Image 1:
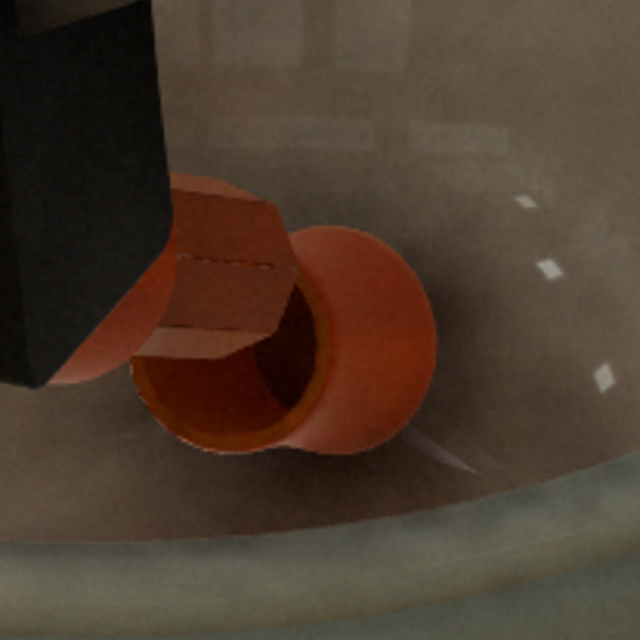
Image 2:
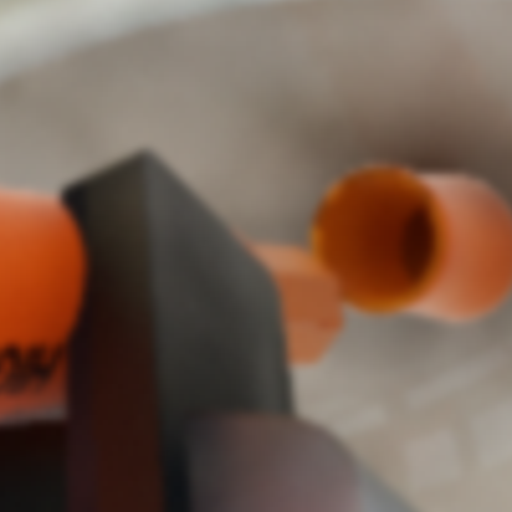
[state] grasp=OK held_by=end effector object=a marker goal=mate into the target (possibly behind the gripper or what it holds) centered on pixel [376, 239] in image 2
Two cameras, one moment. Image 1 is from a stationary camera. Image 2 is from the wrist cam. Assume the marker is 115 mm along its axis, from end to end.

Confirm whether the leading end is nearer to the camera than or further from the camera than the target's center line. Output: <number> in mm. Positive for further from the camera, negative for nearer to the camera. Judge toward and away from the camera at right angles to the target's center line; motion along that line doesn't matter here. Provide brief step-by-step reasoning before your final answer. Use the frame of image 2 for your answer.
Image 2: leading end at [287, 309], target at [376, 239]
Image 1: leading end at [216, 269], target at [228, 344]
Let g be the gap along the axis, d the offset away from image 2's camera, and s the offset downward in image 2
s ≈ 8.4 mm
In image 2 it looks 8.9 mm out along the axis: 0.38 g + 0.92 d - 0.05 s = 8.9
In image 1 it looks 0.7 mm out along the axis: 0.34 g - 0.76 d - 0.55 s = 0.7
Solving: g = 19.9 mm, d = 1.9 mm
Final answer: +1.9
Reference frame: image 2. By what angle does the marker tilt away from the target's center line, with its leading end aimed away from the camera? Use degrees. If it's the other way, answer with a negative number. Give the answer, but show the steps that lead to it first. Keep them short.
Leading end at [287, 309]
50 mm back along its center line: [67, 306]
If it were straight, that would be at [29, 308]
The difference has a component of 37.0 px nearer to the camera
At about 10.15 px/mm, that's 37.0 / 10.15 = 3.6 mm
Its tail end leans asin(3.6 / 50) = 4° that way, so its leading end points further from the camera
Final answer: +4
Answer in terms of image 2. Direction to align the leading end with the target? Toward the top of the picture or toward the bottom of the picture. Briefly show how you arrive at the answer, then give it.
Leading end at [287, 309], target at [376, 239]
Gap along the axis ≈ 20.0 mm
Pushed straight in, it lands at [358, 309]
Its miss has a component of 70.7 px toward the bottom of the picture
Scale that way ≈ 8.44 px/mm
Offset = 70.7 / 8.44 = 8.4 mm
Final answer: up
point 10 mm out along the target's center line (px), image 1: [185, 346]
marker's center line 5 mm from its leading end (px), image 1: [189, 266]
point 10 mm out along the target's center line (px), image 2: [343, 236]
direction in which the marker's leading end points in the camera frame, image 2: [0.45, -0.03, 0.89]
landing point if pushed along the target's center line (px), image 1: [302, 270]
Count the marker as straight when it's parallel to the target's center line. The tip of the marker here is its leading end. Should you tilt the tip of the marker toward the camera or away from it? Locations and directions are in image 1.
away
